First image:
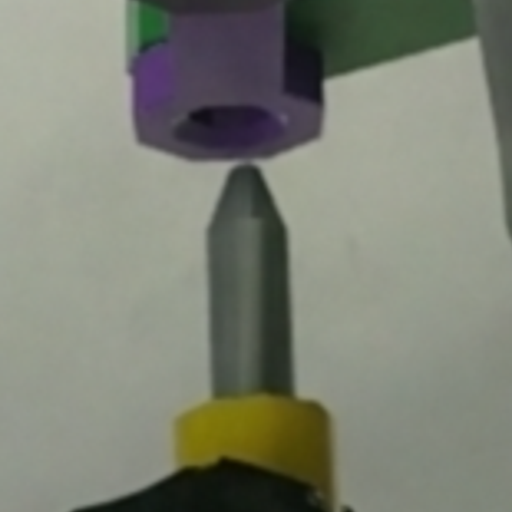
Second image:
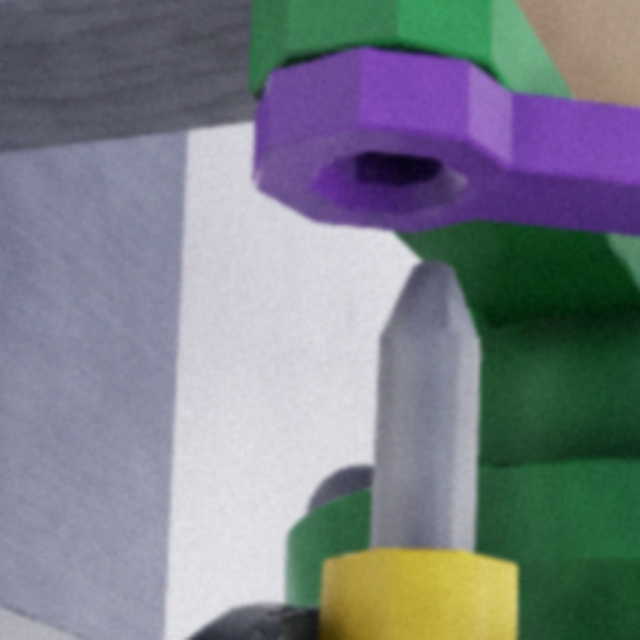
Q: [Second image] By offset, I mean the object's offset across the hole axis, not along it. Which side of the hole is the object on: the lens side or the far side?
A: the far side

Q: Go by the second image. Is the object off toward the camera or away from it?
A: away

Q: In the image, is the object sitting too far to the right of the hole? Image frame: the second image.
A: Yes

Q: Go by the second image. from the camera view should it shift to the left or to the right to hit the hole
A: to the left
